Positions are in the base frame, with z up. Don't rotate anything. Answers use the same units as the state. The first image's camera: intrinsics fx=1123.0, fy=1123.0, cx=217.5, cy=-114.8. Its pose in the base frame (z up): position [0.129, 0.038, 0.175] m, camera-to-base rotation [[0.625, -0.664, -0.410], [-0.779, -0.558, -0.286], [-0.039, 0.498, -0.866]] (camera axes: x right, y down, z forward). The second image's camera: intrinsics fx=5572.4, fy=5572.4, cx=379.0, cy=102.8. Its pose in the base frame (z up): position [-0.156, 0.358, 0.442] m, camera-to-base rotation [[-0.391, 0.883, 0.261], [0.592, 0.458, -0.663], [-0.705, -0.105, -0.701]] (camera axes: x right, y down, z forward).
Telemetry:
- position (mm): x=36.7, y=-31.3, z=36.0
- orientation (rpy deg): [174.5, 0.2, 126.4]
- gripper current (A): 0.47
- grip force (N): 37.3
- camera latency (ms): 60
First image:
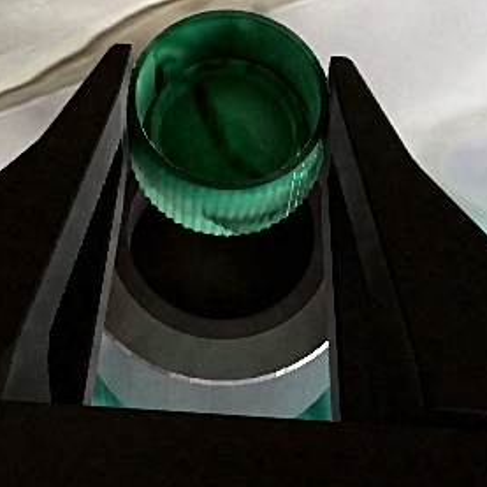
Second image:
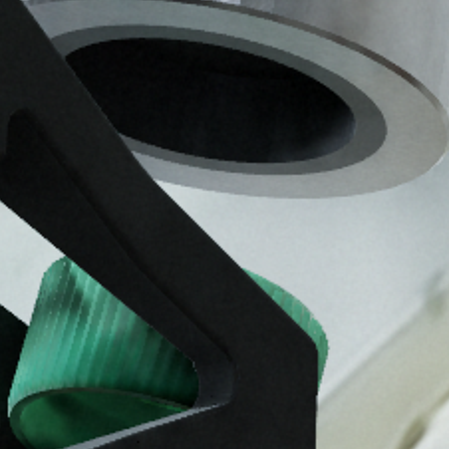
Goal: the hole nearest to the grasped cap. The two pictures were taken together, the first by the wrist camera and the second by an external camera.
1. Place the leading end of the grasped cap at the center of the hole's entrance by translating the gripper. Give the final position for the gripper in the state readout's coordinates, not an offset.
x=18.4, y=-44.9, z=32.3
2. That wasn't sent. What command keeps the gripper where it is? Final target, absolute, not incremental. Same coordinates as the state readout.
x=36.7, y=-31.3, z=36.0
